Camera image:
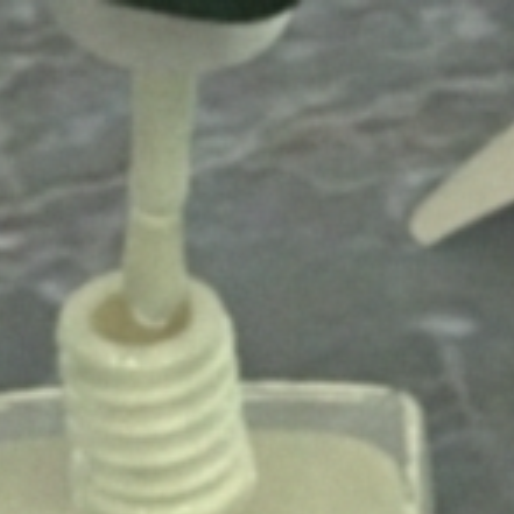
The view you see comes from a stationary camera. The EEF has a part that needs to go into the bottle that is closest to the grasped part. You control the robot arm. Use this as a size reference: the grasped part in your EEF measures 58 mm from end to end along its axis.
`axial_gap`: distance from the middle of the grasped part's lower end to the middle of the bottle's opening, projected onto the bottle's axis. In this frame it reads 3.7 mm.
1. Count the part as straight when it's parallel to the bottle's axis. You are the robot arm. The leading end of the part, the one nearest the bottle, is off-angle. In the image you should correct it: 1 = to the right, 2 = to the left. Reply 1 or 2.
1
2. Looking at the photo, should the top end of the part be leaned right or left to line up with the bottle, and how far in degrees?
Left, 7.4°
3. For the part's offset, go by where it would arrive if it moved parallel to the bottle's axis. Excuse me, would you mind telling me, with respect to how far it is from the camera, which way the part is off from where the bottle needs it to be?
Too near the camera
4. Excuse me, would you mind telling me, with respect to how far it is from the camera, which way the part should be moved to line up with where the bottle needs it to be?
Farther from the camera
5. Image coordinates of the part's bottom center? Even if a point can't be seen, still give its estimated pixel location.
(150, 316)
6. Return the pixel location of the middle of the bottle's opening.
(140, 315)
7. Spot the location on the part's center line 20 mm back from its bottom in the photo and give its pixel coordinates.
(164, 82)
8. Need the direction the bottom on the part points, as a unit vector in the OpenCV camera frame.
[-0.04, 0.66, 0.75]
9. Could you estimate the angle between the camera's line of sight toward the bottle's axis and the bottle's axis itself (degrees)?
49.0°
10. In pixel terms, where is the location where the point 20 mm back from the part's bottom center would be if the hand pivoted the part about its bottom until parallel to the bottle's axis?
(123, 80)
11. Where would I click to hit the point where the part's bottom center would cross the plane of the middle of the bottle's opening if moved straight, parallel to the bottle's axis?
(155, 357)
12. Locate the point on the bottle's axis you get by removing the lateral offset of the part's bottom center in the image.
(135, 273)
